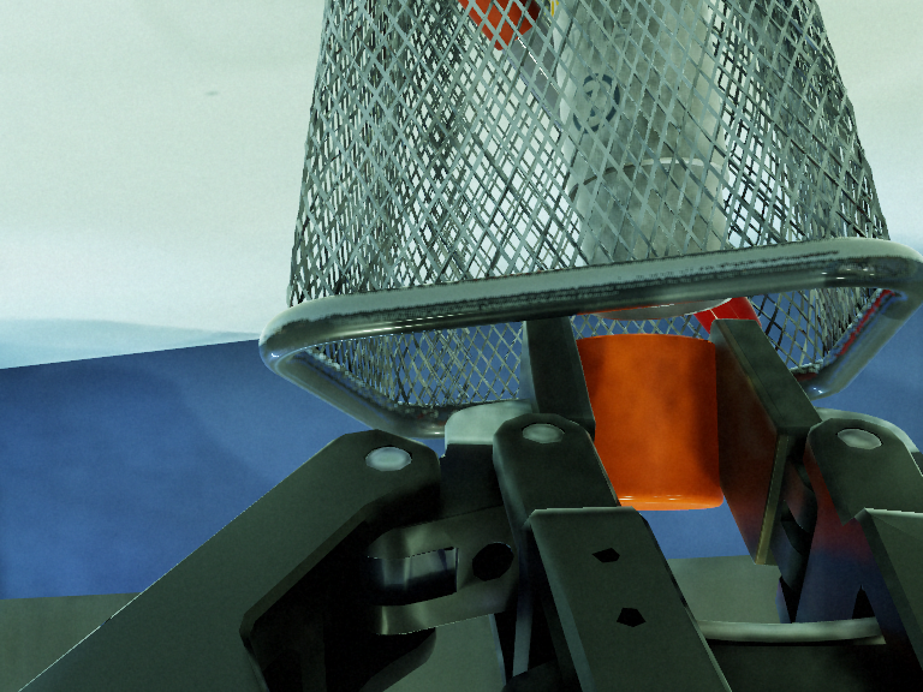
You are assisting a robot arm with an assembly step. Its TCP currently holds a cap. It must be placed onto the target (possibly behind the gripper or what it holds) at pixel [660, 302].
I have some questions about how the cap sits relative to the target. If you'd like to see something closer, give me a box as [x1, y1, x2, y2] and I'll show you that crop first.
[500, 230, 830, 560]
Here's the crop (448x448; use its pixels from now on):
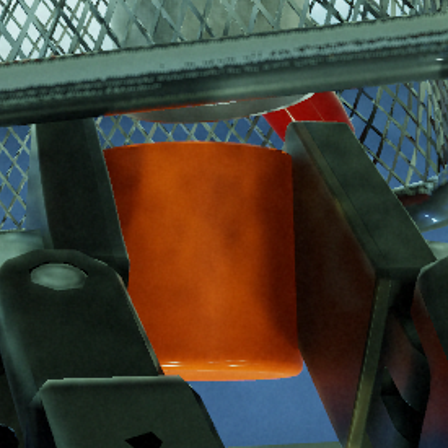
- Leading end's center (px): (181, 164)
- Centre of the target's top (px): (217, 99)
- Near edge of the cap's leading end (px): (176, 140)
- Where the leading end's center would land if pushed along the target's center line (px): (175, 107)
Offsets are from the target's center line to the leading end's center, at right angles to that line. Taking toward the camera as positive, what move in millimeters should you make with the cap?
2 mm
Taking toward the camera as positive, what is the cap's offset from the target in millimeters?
-2 mm
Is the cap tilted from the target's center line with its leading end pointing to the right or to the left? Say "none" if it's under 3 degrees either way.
Right
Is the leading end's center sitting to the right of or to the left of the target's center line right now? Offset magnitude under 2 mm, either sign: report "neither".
Left
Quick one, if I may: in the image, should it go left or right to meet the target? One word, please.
right
